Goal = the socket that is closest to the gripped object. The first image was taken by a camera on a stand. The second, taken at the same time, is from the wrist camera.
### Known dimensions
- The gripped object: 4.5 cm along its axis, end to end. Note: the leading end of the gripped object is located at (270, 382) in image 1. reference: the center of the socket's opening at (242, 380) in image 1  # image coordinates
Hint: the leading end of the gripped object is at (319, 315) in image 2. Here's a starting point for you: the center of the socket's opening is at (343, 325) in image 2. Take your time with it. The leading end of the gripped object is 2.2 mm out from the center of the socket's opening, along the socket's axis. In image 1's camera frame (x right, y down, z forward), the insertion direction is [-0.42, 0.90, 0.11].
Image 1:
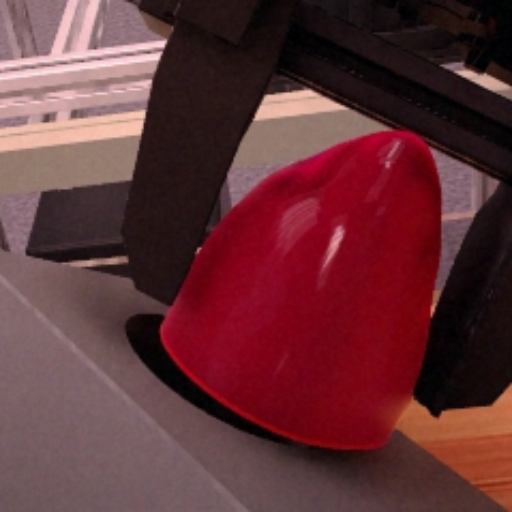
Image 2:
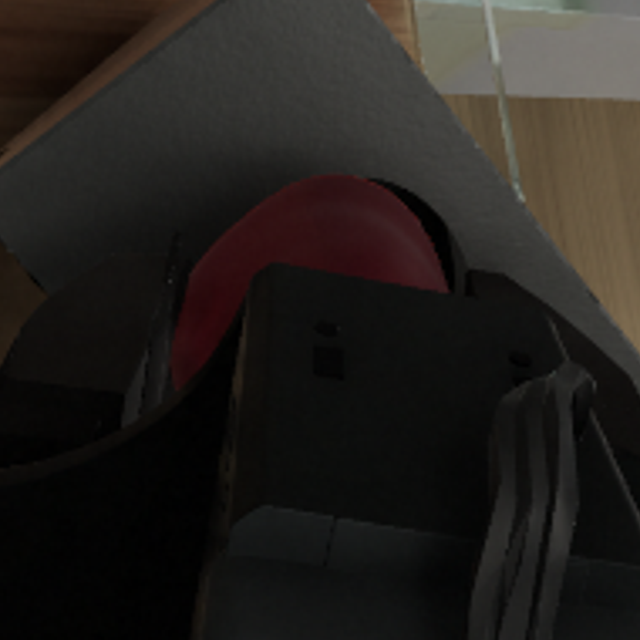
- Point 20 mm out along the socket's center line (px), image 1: (295, 270)
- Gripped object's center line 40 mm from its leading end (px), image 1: (383, 157)
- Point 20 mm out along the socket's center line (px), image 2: (352, 374)
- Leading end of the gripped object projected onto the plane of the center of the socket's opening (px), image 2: (318, 310)
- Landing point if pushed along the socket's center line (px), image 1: (265, 394)
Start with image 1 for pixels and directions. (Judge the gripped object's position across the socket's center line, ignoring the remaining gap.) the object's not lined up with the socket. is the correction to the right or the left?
to the left
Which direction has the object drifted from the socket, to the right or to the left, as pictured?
It has drifted to the right.
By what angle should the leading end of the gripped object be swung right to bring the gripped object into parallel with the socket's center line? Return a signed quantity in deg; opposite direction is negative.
0
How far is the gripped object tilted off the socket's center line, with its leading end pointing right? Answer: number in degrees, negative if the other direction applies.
0
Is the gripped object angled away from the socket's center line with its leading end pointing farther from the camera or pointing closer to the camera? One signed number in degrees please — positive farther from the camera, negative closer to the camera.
1
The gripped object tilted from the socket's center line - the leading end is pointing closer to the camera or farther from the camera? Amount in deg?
Farther, 1°
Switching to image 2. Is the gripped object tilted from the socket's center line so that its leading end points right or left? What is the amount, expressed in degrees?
0°
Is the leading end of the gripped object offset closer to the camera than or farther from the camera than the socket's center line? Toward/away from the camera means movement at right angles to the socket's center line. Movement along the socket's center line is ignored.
Closer
